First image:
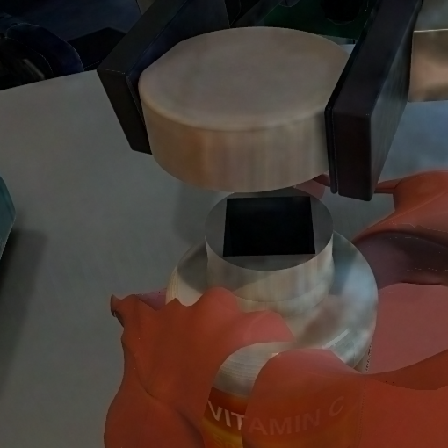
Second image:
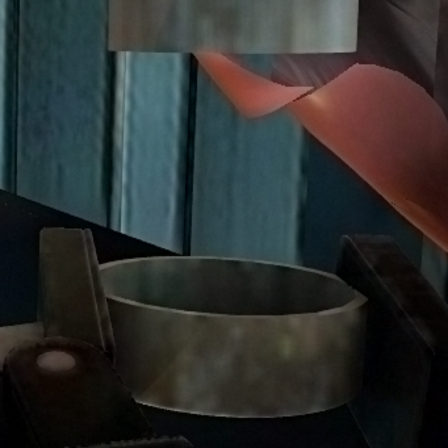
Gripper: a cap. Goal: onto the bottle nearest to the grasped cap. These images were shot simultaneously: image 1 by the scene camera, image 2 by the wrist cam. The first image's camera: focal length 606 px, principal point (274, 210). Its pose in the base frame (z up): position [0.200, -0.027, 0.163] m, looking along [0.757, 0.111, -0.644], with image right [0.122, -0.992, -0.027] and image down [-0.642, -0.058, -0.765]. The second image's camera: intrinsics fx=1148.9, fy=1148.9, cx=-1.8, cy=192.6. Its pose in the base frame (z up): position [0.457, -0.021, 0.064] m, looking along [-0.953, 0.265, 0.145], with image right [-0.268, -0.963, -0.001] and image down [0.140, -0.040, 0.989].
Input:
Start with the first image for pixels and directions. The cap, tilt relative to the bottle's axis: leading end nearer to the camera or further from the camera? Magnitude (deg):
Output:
1° nearer
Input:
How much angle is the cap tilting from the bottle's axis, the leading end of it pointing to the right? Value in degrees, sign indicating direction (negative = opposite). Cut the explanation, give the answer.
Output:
1
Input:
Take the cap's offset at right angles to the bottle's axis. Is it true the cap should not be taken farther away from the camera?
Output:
No
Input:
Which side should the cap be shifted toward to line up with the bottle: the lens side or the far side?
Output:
the far side
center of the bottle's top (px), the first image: (268, 224)
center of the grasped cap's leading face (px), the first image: (252, 130)
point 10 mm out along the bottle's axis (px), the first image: (267, 191)
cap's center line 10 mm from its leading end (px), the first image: (248, 83)
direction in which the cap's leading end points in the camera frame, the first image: [0.04, 0.77, 0.63]
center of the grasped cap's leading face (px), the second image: (221, 283)
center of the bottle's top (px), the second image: (229, 50)
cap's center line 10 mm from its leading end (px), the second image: (217, 353)
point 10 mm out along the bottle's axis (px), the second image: (227, 128)
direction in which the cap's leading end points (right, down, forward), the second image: [0.02, -0.99, -0.14]
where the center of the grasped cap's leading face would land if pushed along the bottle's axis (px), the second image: (228, 48)
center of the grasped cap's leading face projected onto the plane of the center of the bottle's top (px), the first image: (259, 251)
